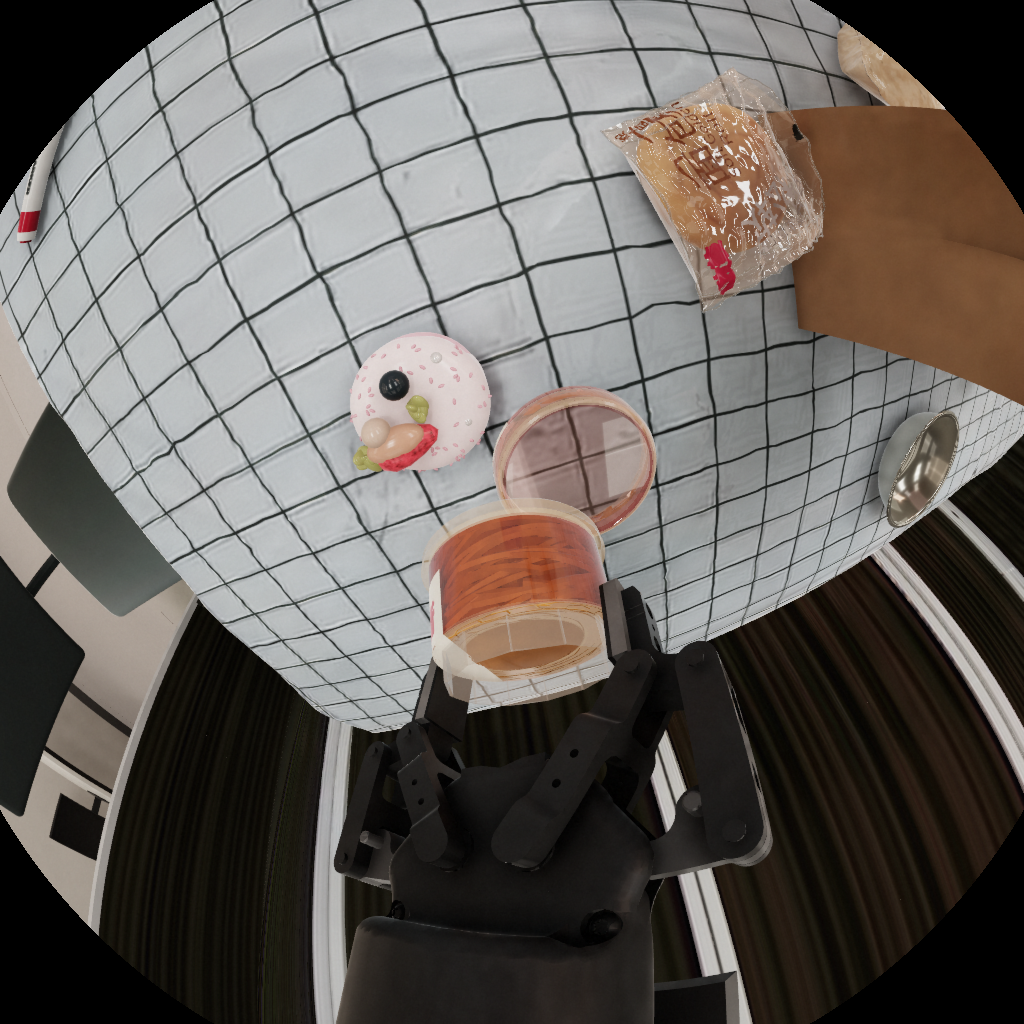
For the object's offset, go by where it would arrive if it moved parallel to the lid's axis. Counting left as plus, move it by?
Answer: -41 mm

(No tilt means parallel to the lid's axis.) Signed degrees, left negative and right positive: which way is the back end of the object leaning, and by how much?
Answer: -2.4°

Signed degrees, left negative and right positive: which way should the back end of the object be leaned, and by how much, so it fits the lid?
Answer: +2.4°

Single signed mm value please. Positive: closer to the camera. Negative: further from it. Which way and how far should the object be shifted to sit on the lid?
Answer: 25

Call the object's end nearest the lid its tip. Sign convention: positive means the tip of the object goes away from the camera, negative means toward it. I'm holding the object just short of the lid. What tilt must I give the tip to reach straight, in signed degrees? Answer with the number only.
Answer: 11.4
